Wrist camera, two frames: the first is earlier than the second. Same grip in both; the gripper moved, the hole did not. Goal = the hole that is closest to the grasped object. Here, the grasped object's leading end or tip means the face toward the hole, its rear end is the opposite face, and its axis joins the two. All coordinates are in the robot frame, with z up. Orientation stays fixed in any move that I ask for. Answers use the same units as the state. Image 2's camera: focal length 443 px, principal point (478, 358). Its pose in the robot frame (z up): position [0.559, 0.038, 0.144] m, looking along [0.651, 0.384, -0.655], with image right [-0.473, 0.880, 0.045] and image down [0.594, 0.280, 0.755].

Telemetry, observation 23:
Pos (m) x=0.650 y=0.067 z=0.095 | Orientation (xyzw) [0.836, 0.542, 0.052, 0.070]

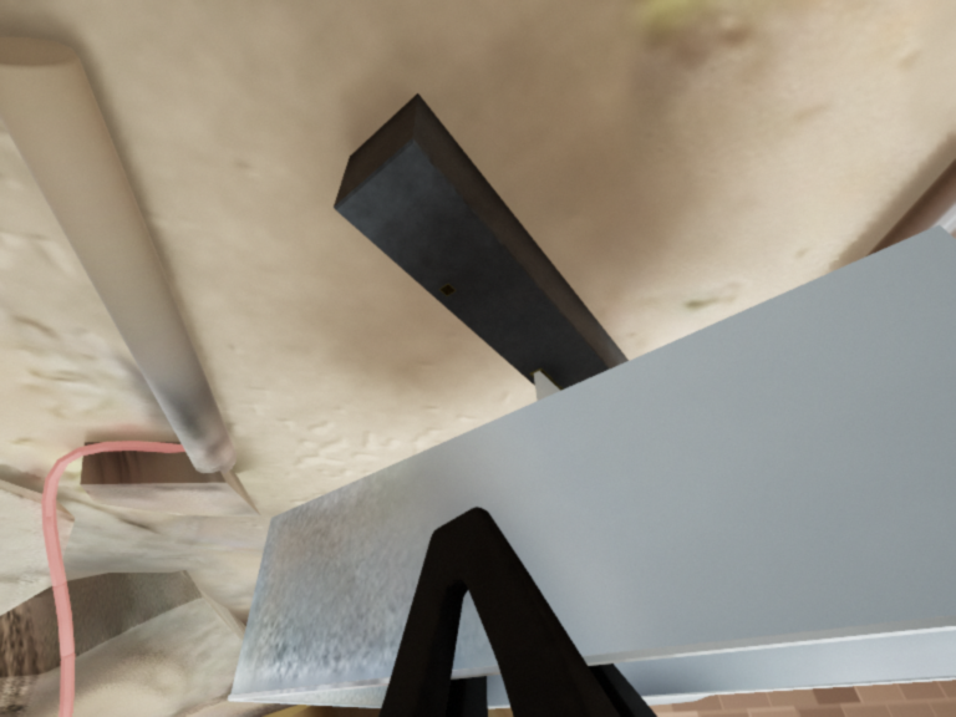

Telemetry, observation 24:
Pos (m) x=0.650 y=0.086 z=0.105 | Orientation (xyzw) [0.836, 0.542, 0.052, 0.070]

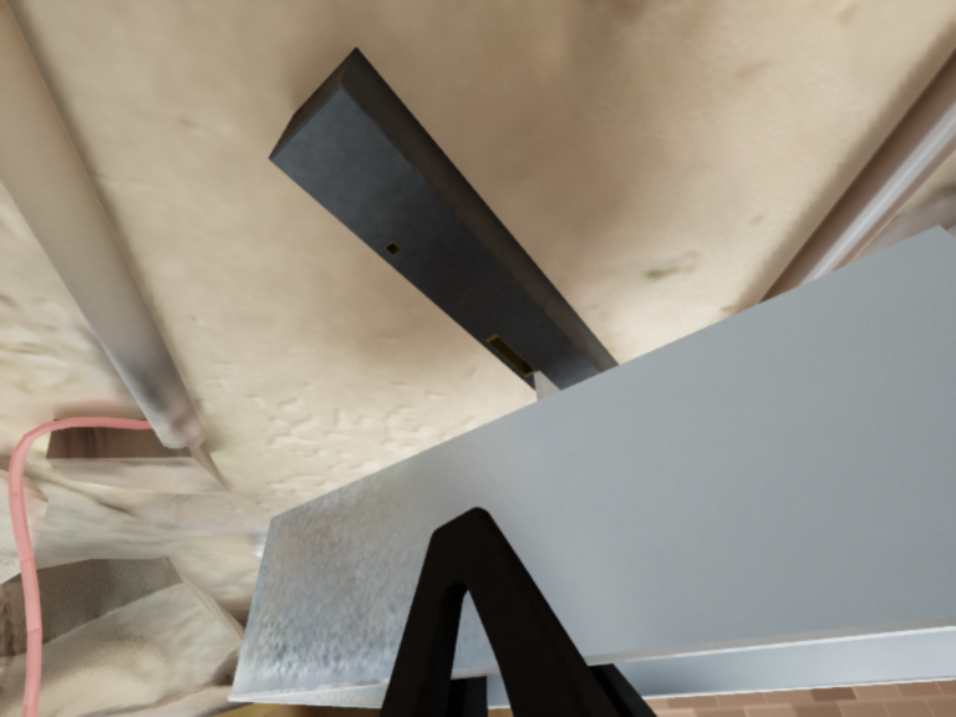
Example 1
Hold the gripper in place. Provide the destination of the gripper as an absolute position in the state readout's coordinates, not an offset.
x=0.650 y=0.086 z=0.105
